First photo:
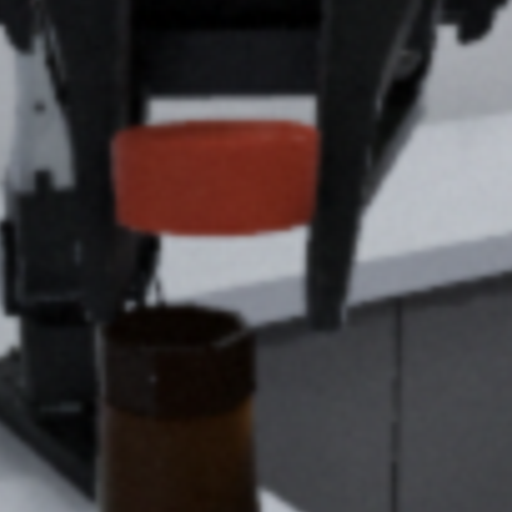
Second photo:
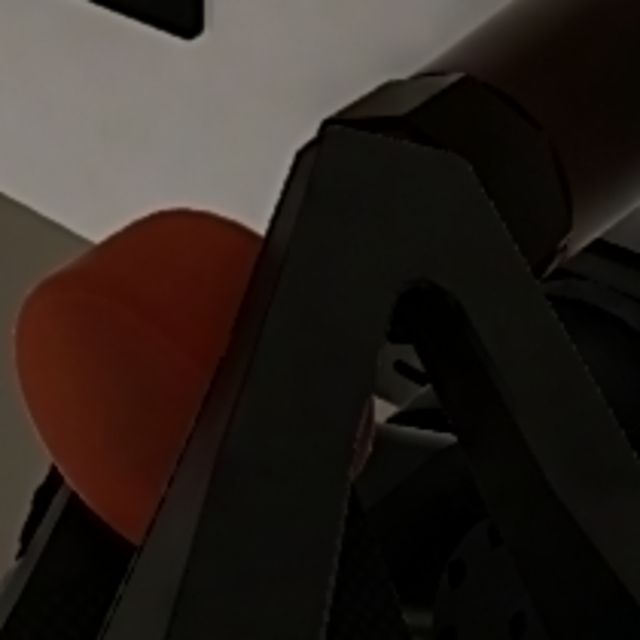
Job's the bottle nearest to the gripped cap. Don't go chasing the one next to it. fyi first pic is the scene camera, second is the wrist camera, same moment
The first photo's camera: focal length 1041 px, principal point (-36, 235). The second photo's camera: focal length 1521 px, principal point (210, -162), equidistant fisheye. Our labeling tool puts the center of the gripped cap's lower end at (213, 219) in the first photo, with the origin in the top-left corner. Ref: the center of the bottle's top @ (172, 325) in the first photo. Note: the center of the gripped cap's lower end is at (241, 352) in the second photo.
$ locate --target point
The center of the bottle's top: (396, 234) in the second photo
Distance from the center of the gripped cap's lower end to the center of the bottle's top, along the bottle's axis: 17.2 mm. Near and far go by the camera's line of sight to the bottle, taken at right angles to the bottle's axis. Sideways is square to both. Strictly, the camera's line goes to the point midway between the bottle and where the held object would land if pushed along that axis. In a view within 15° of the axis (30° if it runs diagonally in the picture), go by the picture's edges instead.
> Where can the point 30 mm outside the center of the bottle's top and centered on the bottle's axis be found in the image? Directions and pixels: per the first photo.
(165, 138)
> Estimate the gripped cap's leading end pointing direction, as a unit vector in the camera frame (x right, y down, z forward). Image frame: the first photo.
[0.06, 0.98, 0.19]
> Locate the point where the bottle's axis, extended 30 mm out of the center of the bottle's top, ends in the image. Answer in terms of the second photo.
(173, 391)
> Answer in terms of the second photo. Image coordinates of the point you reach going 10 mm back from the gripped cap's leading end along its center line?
(164, 410)
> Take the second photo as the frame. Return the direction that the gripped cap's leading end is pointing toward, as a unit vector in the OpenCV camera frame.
[0.66, -0.28, 0.70]
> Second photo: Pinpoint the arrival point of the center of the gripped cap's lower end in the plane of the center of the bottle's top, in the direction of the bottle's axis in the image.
(360, 267)
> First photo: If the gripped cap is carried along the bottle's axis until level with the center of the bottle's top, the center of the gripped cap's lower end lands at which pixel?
(216, 325)
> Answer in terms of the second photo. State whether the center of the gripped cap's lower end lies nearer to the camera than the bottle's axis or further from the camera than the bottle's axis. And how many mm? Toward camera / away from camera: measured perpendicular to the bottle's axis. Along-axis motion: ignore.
further, 7 mm
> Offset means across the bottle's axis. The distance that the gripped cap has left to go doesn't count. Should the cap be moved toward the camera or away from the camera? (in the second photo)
toward the camera
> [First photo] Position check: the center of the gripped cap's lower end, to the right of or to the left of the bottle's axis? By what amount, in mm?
right, 7 mm
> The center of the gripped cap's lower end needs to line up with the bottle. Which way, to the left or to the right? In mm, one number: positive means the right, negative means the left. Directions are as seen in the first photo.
-7
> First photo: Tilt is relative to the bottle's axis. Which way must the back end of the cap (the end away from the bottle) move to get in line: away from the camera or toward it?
Toward it
